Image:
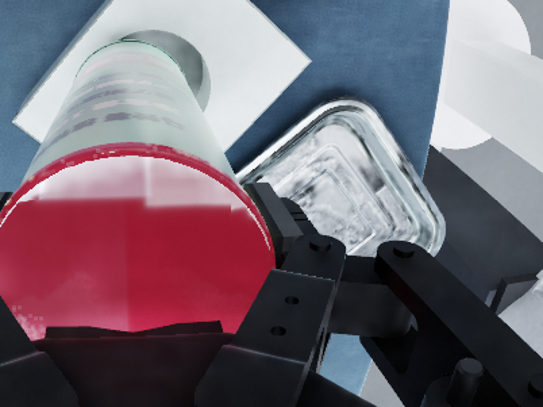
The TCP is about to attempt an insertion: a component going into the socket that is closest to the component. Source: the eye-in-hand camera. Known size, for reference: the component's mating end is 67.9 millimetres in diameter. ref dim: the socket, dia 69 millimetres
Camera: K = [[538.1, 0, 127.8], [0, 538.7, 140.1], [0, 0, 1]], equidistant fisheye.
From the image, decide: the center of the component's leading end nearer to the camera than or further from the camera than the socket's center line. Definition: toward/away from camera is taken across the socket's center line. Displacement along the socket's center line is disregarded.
Further
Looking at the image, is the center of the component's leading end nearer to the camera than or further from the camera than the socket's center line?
Further
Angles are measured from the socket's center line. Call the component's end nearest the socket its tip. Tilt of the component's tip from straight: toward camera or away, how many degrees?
Away, 5.1°
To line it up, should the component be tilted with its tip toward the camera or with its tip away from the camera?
Tilt it 5.1° with its tip toward the camera.
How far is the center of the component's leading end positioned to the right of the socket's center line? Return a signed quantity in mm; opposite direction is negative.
-13
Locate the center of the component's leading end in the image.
(130, 98)
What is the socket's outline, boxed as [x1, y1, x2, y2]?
[92, 29, 210, 143]
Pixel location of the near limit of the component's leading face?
(124, 39)
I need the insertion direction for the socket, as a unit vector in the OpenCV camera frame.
[0.00, -0.38, 0.93]
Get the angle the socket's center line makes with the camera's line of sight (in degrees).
16.9 degrees
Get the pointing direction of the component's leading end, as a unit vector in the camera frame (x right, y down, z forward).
[0.00, -0.30, 0.96]
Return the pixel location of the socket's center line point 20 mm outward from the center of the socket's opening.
(153, 98)
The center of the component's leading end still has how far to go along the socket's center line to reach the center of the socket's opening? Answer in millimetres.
Unclear from this far: about 0 to 25 mm. A closer look would help.
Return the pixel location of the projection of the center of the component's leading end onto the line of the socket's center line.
(152, 90)
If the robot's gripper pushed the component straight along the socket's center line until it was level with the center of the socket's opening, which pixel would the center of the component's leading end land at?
(130, 96)
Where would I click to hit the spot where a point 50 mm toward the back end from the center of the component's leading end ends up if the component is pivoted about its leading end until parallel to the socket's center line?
(131, 129)
